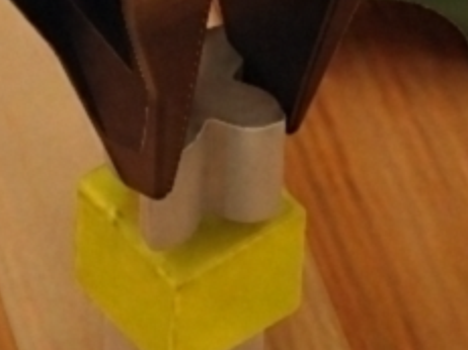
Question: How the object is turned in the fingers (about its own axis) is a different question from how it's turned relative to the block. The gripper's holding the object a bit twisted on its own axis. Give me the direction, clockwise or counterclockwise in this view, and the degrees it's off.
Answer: Clockwise, 12.3°
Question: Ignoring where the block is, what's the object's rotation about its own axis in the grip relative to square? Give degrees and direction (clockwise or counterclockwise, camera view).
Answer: 12.3° clockwise
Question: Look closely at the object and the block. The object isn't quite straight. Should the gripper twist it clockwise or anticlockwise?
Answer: anticlockwise
